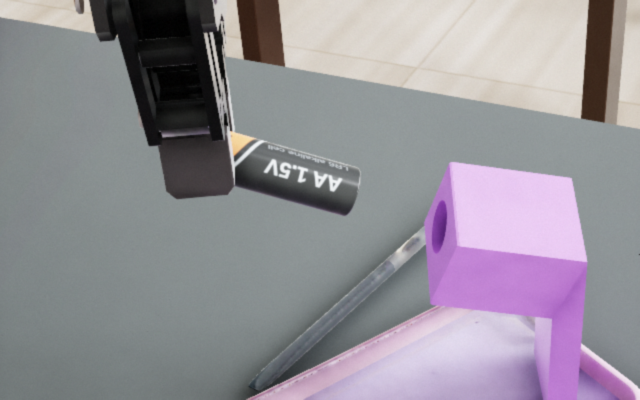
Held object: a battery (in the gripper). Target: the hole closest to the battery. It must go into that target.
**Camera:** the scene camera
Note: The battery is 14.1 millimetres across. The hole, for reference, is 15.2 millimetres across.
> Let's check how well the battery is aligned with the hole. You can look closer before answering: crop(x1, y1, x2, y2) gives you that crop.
crop(100, 0, 490, 390)
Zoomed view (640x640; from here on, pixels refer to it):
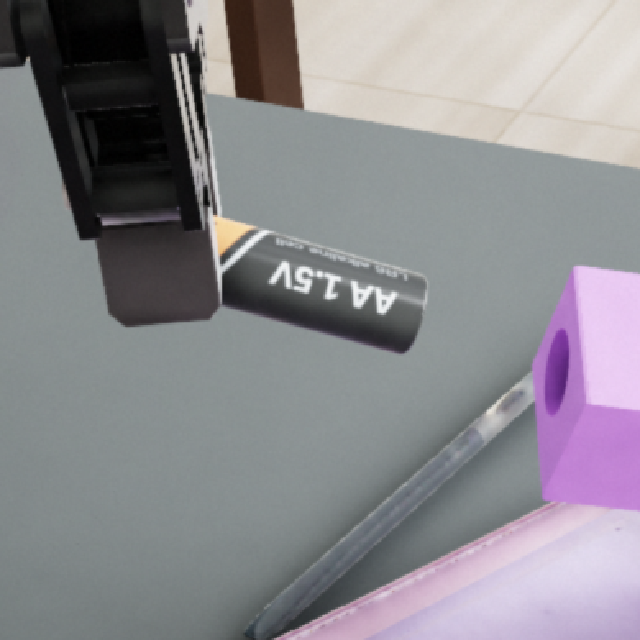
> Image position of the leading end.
[415, 315]
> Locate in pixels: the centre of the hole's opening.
[556, 372]
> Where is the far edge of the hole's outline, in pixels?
[545, 370]
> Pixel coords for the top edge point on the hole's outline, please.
[562, 328]
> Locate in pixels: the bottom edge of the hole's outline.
[551, 416]
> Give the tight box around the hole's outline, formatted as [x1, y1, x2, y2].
[544, 328, 569, 416]
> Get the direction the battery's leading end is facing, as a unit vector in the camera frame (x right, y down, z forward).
[0.94, 0.26, 0.24]
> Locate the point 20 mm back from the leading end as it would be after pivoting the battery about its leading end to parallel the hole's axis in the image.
[298, 300]
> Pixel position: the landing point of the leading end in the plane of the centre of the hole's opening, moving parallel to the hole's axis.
[560, 334]
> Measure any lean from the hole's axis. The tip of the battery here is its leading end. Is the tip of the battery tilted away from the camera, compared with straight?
Yes
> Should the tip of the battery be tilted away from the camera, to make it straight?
No
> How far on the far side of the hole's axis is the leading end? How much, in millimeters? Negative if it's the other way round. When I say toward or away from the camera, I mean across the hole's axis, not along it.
1
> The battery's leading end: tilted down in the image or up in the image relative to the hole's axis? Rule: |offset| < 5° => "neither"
down
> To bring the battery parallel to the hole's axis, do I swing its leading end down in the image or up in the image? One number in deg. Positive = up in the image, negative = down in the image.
7.8
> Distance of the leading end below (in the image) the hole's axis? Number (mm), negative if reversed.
-7
